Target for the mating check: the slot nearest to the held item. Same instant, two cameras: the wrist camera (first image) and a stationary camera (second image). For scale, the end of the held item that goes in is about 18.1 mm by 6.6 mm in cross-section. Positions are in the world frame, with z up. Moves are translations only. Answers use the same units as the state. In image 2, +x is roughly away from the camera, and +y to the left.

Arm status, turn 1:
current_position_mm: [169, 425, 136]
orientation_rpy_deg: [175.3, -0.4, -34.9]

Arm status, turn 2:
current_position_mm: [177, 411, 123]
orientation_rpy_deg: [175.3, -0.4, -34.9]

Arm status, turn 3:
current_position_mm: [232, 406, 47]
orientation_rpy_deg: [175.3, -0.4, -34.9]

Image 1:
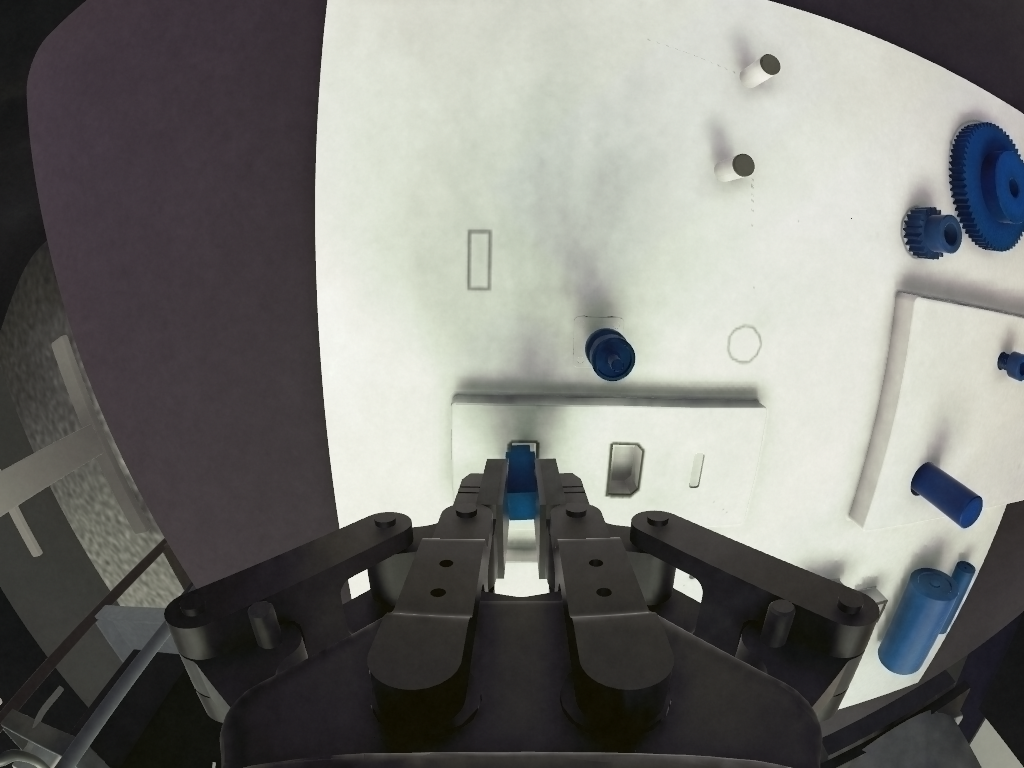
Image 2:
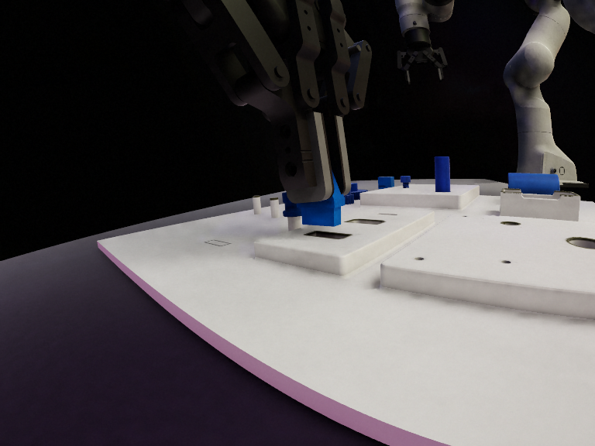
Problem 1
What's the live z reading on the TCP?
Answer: 47 mm
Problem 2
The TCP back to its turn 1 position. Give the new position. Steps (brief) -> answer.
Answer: Now at [232, 406, 47]
Move by [-63, 19, 89]
x: 232 - 63 = 169
y: 406 + 19 = 425
z: 47 + 89 = 136
Answer: [169, 425, 136]
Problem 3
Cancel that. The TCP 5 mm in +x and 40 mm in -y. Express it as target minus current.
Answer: [5, -40, 0]
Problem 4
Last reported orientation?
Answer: [175.3, -0.4, -34.9]
